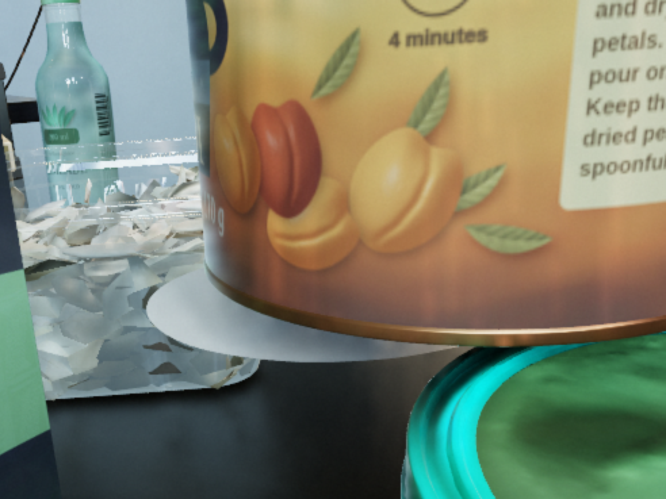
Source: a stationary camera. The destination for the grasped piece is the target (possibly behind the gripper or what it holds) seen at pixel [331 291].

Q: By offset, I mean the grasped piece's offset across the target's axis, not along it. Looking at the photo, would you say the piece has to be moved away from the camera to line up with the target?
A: Yes

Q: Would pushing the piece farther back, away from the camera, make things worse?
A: No

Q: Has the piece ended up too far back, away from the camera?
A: No

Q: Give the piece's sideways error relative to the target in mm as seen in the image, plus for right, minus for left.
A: +21.8 mm

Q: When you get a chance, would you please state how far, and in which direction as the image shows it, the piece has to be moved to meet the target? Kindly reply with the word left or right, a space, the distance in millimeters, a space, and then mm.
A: left 21.8 mm

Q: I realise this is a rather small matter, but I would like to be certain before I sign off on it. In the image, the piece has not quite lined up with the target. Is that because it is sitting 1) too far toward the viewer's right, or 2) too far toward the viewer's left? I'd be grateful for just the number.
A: 1
